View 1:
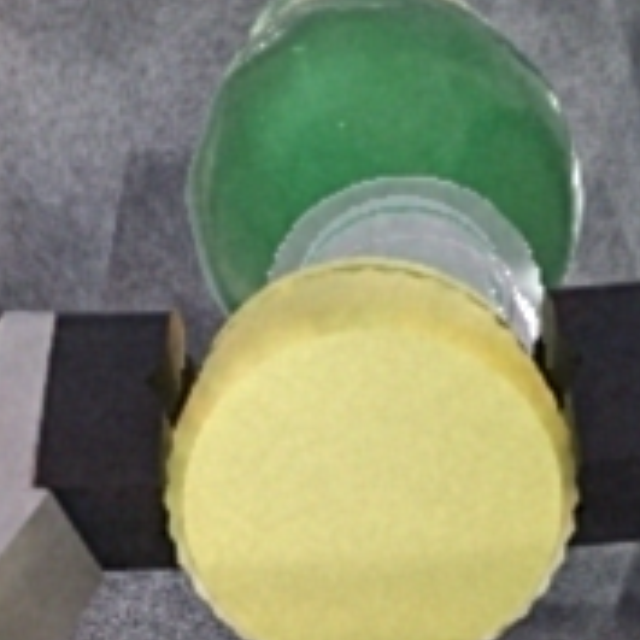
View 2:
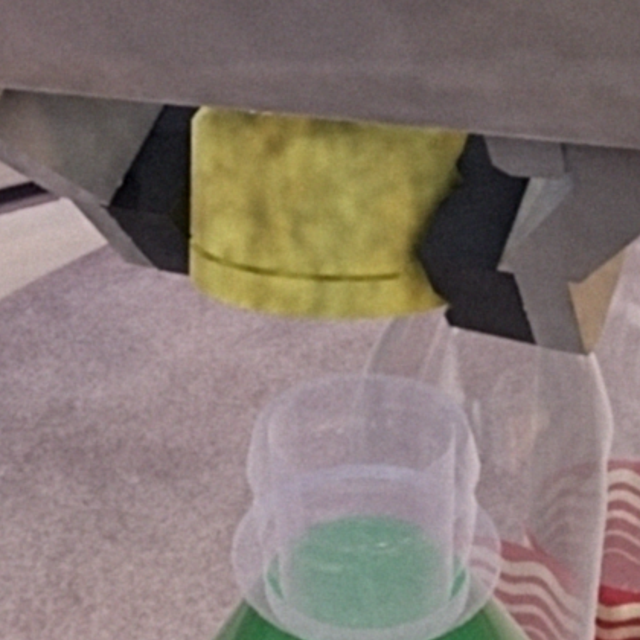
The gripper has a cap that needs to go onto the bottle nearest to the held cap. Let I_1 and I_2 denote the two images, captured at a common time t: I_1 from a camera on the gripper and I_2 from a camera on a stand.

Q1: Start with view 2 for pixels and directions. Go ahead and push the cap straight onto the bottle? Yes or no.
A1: No. Swing the cap's rear end 5° left and 9° to the near side, pivoting on its leading end. Shift the cap 3.0 mm right and 5.1 mm to the near side. Then slide it straight on.
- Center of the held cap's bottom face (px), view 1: [367, 430]
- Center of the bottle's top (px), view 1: [413, 374]
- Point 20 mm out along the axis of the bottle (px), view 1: [429, 470]
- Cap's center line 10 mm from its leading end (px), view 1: [370, 468]
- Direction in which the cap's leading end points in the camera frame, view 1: [-0.03, 0.00, 1.00]
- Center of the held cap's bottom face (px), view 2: [327, 275]
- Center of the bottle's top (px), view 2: [360, 427]
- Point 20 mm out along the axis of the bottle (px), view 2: [354, 270]
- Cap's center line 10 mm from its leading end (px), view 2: [330, 188]
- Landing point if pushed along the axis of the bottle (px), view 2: [333, 404]
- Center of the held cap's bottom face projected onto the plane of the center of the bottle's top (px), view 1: [362, 352]
